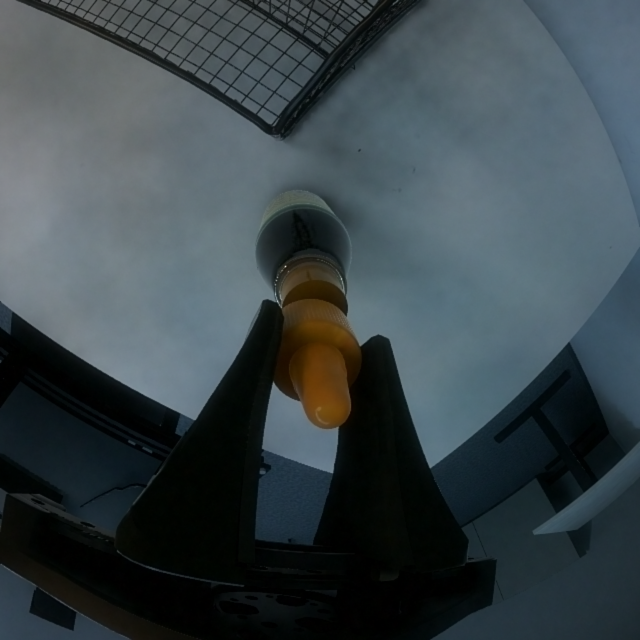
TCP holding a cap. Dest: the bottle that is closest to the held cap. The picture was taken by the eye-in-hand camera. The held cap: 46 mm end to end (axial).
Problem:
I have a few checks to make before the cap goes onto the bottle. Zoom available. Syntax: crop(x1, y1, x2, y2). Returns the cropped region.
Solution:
crop(150, 260, 420, 530)
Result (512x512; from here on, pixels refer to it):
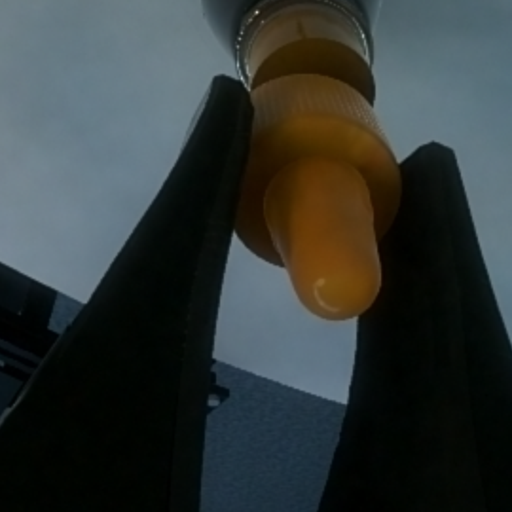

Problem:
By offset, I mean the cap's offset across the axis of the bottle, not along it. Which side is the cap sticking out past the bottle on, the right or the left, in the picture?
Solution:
left

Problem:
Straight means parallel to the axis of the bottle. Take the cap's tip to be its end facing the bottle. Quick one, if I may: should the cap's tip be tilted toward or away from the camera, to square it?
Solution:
Toward

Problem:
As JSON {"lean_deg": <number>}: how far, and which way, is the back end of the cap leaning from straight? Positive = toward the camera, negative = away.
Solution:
{"lean_deg": 8}

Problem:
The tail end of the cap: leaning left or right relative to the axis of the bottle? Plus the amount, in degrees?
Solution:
3° right

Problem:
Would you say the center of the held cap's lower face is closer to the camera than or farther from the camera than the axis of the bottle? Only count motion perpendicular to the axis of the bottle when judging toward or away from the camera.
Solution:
Farther

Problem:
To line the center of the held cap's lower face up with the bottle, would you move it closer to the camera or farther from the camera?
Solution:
Closer

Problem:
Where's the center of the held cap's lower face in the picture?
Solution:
(301, 150)

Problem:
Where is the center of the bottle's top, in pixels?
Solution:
(313, 96)

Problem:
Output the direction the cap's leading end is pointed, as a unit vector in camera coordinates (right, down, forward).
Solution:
[-0.14, -0.36, 0.92]

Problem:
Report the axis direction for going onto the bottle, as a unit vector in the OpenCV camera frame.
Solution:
[-0.11, -0.50, 0.86]

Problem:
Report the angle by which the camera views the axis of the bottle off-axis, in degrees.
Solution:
29

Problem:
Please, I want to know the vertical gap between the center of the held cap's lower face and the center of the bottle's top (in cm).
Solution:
0.8

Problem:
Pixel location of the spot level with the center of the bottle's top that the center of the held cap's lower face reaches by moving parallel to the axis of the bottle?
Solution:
(298, 128)
